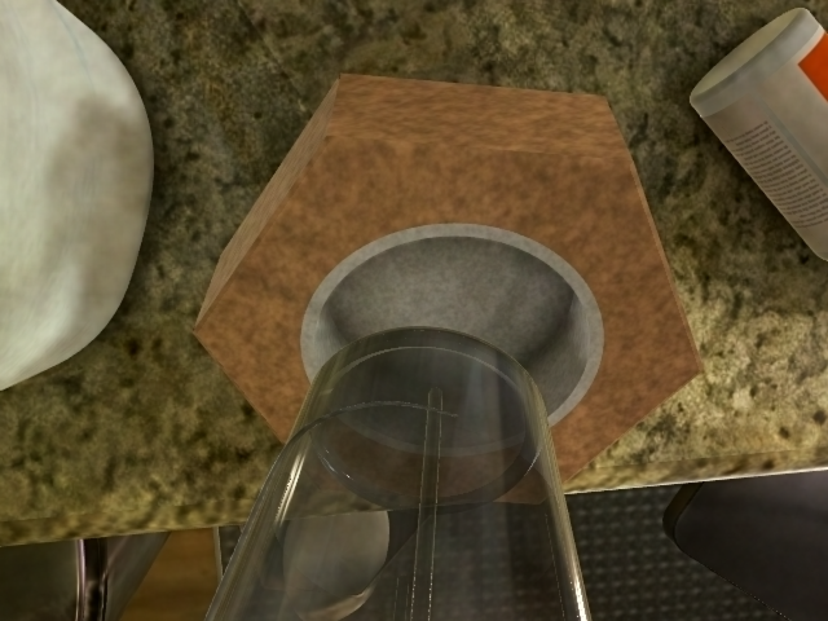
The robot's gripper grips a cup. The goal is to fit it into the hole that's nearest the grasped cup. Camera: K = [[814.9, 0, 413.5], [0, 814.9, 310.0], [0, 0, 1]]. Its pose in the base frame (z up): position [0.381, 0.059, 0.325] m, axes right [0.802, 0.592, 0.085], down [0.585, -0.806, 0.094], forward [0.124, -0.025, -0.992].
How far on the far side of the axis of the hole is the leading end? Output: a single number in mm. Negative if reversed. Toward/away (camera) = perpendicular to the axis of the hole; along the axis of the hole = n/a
20.1
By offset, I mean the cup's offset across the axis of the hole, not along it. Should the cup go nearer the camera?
Yes
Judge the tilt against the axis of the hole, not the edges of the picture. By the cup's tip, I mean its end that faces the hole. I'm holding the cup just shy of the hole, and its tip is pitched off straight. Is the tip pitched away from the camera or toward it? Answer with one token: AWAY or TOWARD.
AWAY
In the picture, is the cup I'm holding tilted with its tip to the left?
No
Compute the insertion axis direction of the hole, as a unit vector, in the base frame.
[-0.24, 0.48, -0.85]
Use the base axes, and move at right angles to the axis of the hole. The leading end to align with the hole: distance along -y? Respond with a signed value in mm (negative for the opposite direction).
-17.7
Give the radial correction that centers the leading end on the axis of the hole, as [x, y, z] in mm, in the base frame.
[-5.0, 17.7, 11.4]
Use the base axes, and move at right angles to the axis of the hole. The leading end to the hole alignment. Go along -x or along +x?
-x
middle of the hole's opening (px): (451, 352)
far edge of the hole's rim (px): (451, 447)
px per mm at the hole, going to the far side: 2.6
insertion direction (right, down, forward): [0.01, -0.61, 0.80]
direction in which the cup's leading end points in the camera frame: [0.07, -0.56, 0.82]
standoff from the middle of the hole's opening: 6.5 mm
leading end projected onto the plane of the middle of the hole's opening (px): (425, 403)
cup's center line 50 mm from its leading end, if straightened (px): (424, 560)
